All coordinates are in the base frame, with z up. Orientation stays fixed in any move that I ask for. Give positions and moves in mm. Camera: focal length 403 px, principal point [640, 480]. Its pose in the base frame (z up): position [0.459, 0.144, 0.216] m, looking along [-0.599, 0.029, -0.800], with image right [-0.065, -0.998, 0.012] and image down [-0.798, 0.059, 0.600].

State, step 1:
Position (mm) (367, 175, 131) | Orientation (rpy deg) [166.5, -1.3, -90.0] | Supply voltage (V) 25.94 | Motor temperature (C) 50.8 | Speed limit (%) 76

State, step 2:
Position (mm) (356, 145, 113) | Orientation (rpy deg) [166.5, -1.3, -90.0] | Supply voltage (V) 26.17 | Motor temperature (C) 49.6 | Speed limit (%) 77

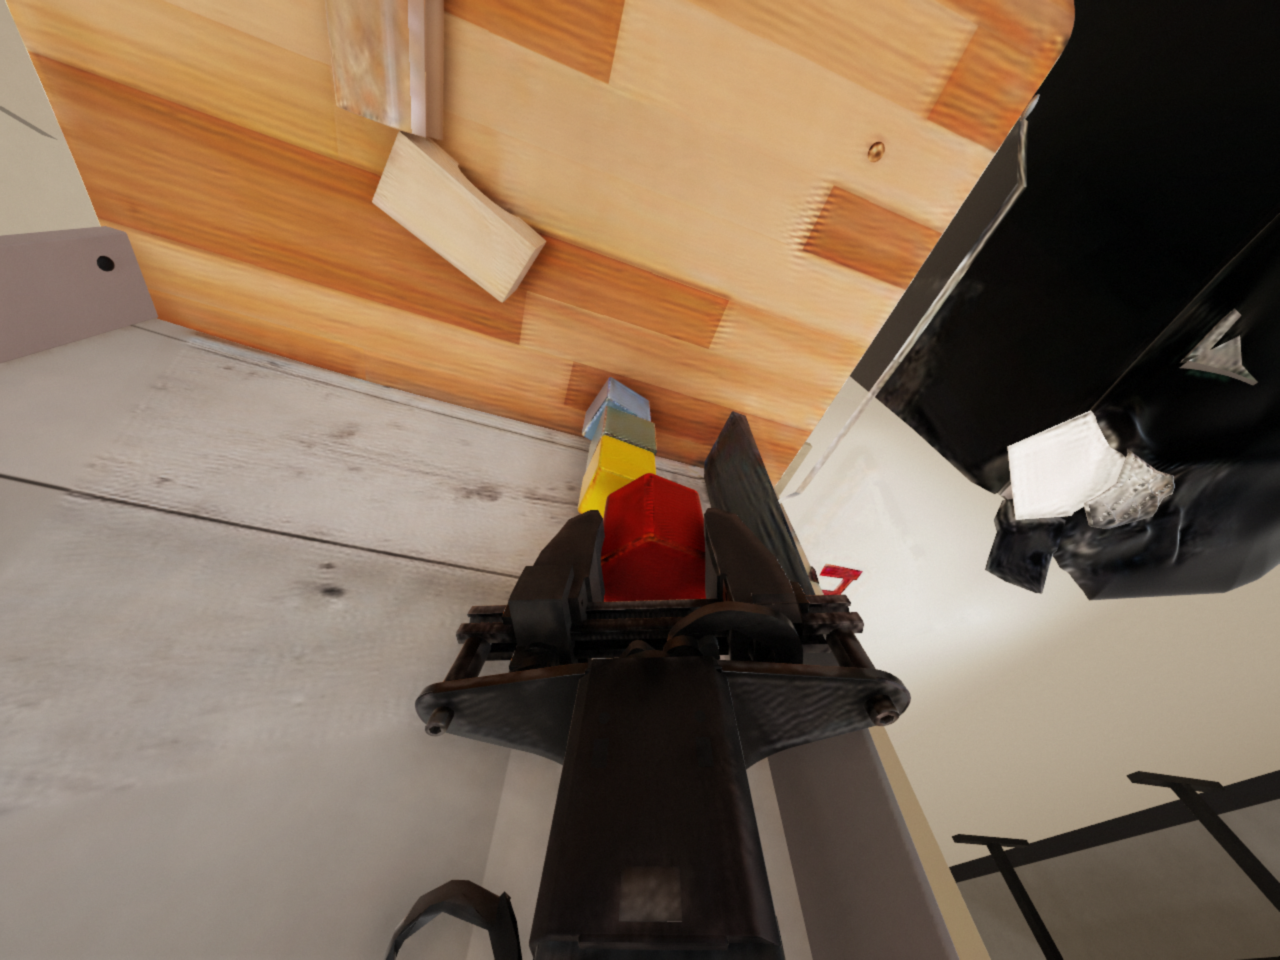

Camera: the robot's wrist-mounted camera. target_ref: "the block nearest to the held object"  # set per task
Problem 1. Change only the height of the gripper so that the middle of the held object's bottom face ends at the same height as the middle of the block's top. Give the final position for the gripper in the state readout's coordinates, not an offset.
(356, 145, 96)
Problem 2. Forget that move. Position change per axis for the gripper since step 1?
(-11, -30, -18)
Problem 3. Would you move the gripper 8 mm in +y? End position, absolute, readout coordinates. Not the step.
(356, 153, 113)
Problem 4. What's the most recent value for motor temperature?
49.6 C
